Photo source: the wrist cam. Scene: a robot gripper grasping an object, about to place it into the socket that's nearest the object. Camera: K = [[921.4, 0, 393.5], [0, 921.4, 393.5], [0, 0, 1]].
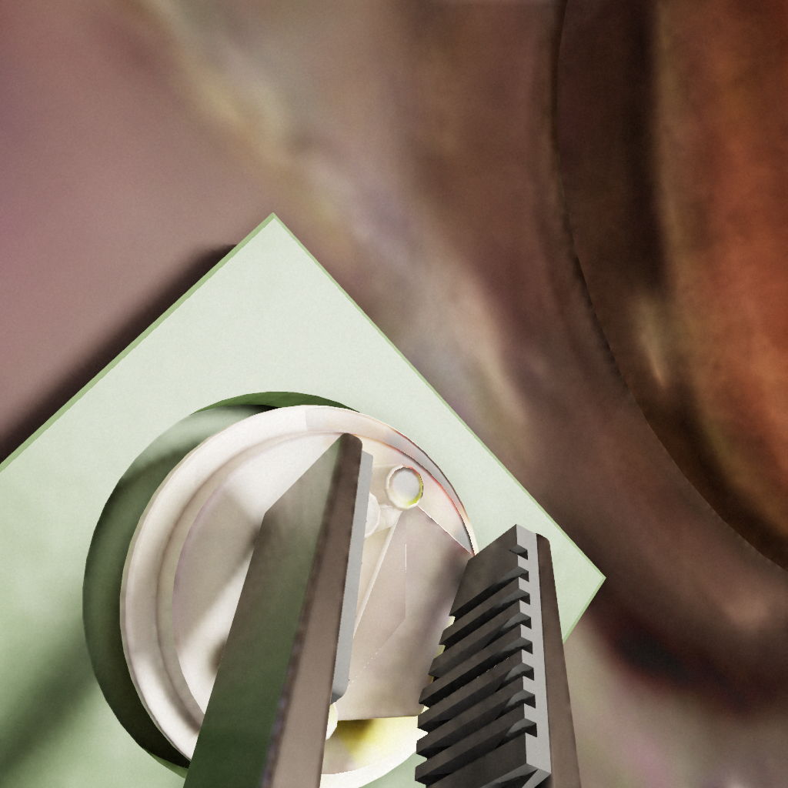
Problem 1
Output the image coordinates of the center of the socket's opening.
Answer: (288, 586)
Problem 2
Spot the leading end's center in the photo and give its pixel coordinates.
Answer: (311, 594)
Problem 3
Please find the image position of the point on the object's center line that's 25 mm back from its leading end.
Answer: (372, 602)
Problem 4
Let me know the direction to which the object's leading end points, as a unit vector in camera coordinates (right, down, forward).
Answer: [-0.46, 0.14, 0.88]
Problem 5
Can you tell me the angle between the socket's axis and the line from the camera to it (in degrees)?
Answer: 21°
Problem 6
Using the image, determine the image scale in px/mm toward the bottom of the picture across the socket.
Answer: 5.7
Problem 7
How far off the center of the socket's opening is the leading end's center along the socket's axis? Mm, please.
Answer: 1.5 mm
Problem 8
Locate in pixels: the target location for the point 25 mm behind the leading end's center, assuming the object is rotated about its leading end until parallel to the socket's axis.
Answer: (372, 601)
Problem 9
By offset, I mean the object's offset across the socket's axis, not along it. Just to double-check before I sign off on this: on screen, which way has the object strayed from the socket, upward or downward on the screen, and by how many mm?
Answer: Downward, 0.9 mm
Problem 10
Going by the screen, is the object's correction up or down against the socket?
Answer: The correction is up on the screen.
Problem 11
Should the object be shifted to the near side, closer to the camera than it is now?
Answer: Yes
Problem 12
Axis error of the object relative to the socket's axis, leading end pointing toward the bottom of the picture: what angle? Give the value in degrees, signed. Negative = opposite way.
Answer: 0
